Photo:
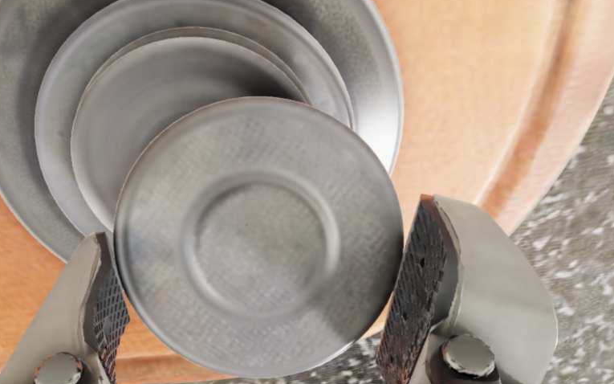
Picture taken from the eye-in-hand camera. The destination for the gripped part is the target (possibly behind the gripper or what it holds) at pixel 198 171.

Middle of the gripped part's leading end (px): (257, 246)
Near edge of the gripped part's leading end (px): (260, 96)
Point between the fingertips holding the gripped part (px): (256, 230)
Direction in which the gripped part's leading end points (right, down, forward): [0.03, -0.28, 0.96]
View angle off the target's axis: 29 degrees
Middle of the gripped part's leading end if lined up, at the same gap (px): (194, 229)
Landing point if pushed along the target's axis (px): (251, 187)

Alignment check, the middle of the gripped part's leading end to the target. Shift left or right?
Left

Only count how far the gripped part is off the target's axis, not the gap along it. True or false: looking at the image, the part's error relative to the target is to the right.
True

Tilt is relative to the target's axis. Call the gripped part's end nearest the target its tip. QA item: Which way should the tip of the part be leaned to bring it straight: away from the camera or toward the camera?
The tip should be leaned 22° toward the camera.

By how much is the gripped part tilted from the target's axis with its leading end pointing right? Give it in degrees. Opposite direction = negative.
4

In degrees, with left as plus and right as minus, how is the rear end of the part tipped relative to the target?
+4°

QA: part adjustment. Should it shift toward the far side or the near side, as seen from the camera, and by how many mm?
Near side, 5.9 mm
